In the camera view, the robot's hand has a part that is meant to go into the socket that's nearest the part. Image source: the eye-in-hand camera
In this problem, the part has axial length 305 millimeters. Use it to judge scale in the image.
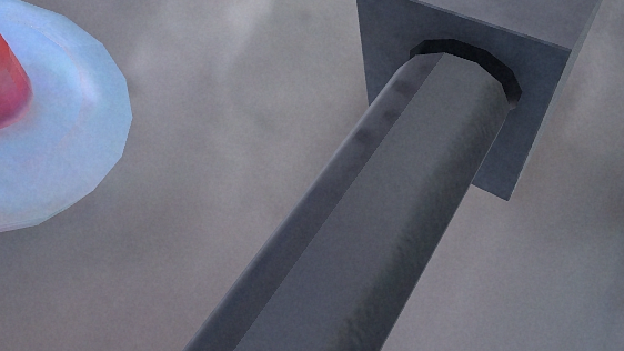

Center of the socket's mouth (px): (461, 78)
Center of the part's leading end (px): (449, 96)
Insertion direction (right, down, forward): [0.56, -0.75, 0.36]
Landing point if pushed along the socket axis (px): (464, 72)
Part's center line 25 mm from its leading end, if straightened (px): (412, 154)
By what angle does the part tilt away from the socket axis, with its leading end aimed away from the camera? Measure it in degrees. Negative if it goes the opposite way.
11
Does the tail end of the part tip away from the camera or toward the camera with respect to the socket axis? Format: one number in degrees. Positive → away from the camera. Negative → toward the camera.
-11
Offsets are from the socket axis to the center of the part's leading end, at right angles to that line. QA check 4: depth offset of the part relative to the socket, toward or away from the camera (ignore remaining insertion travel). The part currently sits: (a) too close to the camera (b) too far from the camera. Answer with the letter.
a
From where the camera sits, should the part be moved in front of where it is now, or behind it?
behind
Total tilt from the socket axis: 11 degrees
